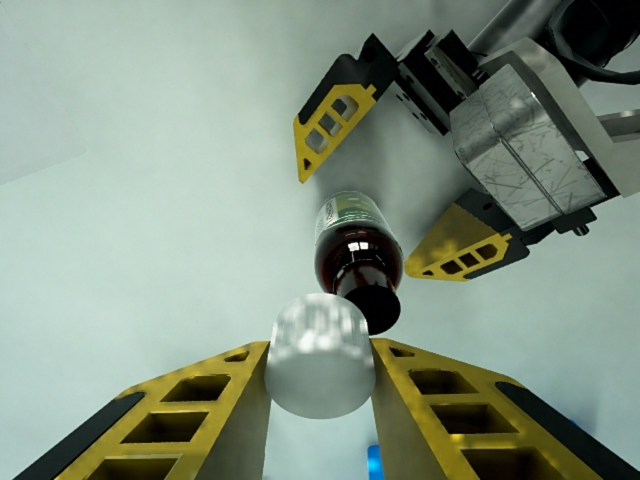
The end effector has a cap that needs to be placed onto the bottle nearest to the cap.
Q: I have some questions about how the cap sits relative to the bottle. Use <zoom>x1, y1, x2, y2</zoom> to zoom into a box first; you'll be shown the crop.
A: <zoom>130, 140, 430, 440</zoom>
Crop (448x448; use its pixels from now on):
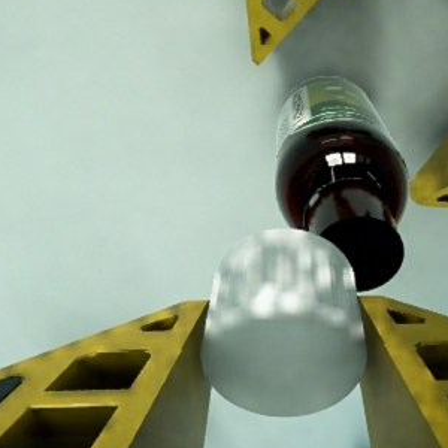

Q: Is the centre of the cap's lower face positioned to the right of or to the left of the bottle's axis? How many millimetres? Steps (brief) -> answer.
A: Leading end at [284, 285], bottle at [357, 255]
Gap along the axis ≈ 25.4 mm
Pushed straight on, it lands at [284, 221]
Its miss has a component of 68.1 px to the left
Scale that way ≈ 3.69 px/mm
Offset = 68.1 / 3.69 = 18.5 mm
Final answer: 18.5 mm left

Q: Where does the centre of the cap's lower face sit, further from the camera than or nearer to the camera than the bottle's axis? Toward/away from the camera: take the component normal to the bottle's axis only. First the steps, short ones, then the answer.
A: Leading end at [284, 285], bottle at [357, 255]
Gap along the axis ≈ 25.4 mm
Pushed straight on, it lands at [284, 221]
Its miss has a component of 42.5 px nearer to the camera
Scale that way ≈ 3.09 px/mm
Offset = 42.5 / 3.09 = 13.8 mm
Final answer: nearer
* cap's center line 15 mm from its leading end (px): [283, 343]
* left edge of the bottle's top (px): [311, 261]
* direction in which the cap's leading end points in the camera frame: [0.01, -0.42, 0.91]
